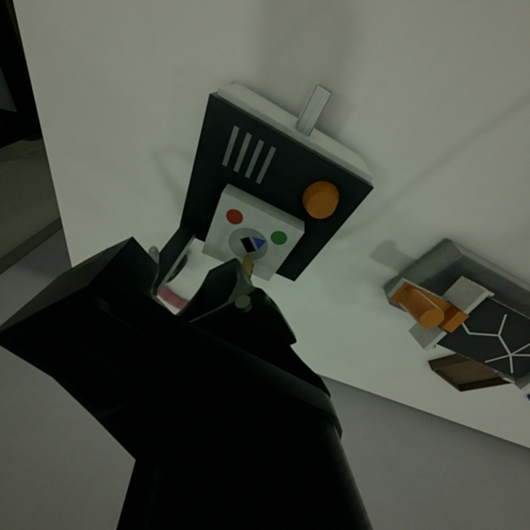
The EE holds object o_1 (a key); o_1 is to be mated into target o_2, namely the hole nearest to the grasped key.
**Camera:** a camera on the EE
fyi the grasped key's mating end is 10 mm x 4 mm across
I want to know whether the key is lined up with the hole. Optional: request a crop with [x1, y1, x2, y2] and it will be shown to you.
[200, 210, 300, 310]
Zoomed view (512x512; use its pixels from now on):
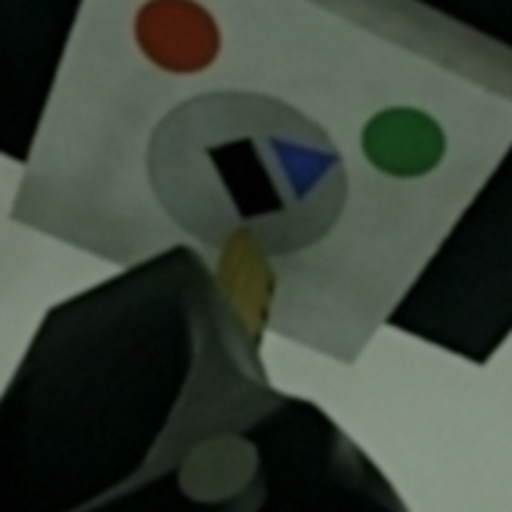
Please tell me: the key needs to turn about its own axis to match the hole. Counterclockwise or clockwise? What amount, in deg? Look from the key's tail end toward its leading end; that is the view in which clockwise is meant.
4 deg clockwise
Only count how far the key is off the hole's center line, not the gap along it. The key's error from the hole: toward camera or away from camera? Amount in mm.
Away from camera, 9.7 mm.
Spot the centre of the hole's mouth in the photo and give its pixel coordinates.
(246, 179)
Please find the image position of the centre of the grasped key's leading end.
(254, 246)
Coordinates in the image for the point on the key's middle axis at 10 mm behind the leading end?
(243, 289)
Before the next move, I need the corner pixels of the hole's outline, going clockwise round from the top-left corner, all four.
(210, 150), (248, 140), (280, 206), (243, 215)
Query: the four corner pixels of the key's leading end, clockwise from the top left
(232, 226), (249, 221), (276, 266), (259, 271)
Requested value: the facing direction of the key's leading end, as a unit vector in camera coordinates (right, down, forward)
[0.11, -0.64, 0.76]
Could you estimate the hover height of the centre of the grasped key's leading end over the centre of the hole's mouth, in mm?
2.6
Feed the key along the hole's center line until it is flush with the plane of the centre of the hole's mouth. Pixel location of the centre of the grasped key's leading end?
(257, 235)
